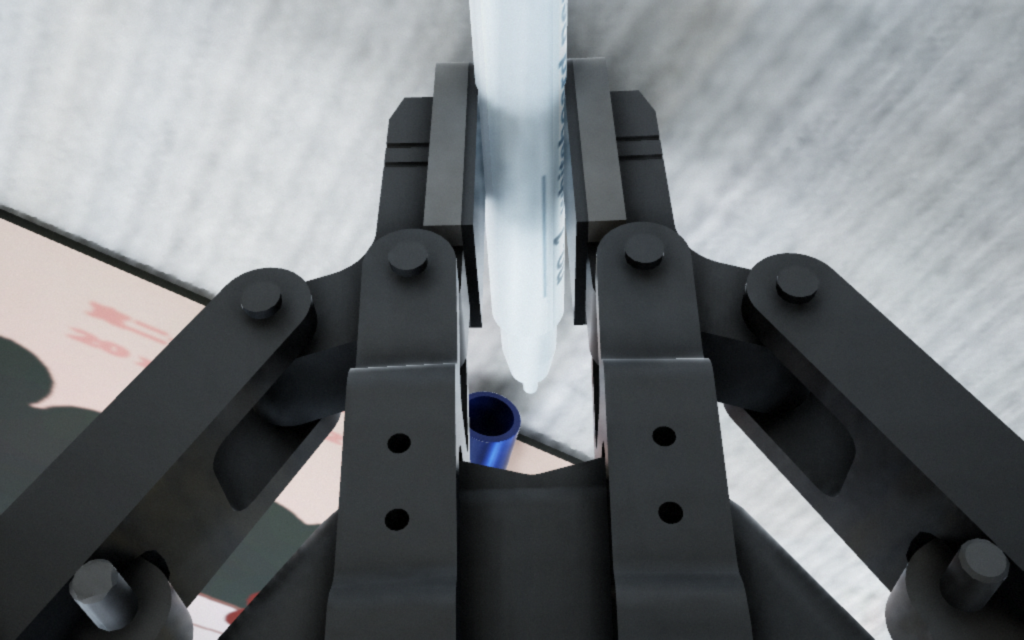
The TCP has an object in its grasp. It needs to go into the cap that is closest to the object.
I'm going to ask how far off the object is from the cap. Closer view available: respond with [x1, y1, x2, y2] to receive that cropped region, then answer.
[400, 210, 680, 490]
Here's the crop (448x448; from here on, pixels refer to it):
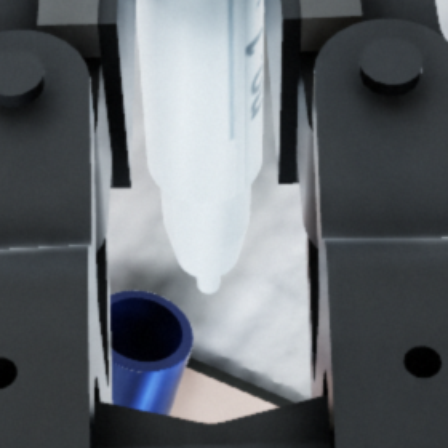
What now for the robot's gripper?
Swing the object's tail end 11.0° right and 10.9° away from the camera, pivoting on its leading end. Move the object 7.0 mm left and 2.2 mm away from the camera. Then push it straight in.
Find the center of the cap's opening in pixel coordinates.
(141, 329)
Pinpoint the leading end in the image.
(208, 284)
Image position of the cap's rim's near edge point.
(132, 359)
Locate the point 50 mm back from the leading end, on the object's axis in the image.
(200, 22)
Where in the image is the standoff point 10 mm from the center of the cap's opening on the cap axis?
(154, 280)
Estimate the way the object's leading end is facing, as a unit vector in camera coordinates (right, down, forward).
[0.03, 0.62, 0.79]
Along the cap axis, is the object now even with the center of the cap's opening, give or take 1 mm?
no
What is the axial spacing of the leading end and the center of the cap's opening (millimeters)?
14.5 mm
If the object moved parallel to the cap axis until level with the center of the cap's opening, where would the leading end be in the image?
(186, 355)
